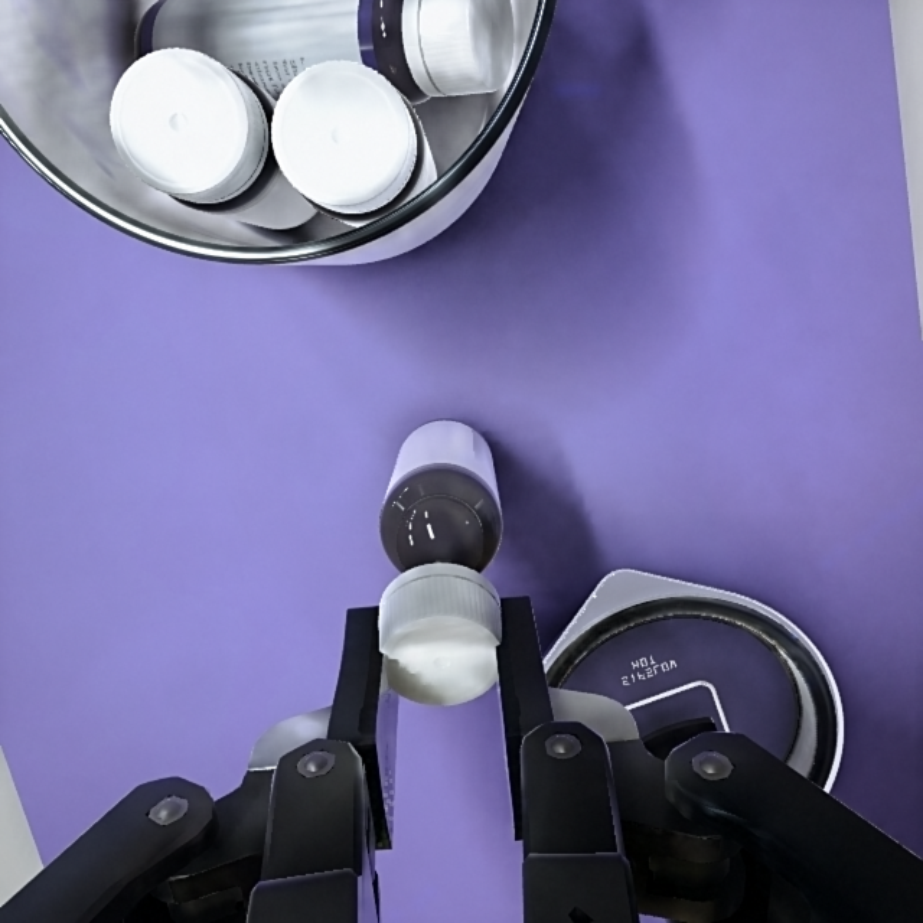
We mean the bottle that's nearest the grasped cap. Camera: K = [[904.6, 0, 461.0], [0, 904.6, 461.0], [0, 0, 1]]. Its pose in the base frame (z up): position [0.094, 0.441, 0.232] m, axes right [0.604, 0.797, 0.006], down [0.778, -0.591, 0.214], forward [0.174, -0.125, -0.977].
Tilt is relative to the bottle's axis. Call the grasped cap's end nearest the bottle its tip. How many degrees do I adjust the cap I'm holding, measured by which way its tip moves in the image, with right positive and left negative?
3°

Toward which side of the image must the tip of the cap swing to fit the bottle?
Right

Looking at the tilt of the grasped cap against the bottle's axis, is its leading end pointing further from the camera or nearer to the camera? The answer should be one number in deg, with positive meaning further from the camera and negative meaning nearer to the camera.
-20

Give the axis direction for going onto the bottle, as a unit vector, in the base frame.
[0.00, 0.00, -1.00]

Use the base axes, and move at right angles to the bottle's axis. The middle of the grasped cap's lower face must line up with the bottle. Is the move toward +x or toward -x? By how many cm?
0.8 cm -x

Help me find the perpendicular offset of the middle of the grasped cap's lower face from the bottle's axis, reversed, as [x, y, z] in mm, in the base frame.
[-8.0, 6.0, 0.0]

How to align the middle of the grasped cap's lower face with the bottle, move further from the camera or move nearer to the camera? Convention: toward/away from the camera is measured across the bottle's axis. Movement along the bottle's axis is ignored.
Nearer

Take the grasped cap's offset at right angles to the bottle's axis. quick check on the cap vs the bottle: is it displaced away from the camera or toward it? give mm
away from the camera, 10 mm

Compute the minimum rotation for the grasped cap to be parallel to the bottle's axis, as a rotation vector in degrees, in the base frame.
[-11, -17, 0]

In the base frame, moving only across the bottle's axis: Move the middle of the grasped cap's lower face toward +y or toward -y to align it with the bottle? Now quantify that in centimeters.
0.6 cm +y

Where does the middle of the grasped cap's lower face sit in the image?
(440, 609)

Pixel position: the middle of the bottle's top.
(439, 543)

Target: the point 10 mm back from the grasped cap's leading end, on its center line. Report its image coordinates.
(441, 648)

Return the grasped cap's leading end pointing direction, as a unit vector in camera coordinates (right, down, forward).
[-0.04, -0.54, 0.84]

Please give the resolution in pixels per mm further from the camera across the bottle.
5.2

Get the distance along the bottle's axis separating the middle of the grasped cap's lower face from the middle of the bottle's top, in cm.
0.7

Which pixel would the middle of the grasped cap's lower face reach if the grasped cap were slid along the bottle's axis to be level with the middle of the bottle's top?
(440, 595)
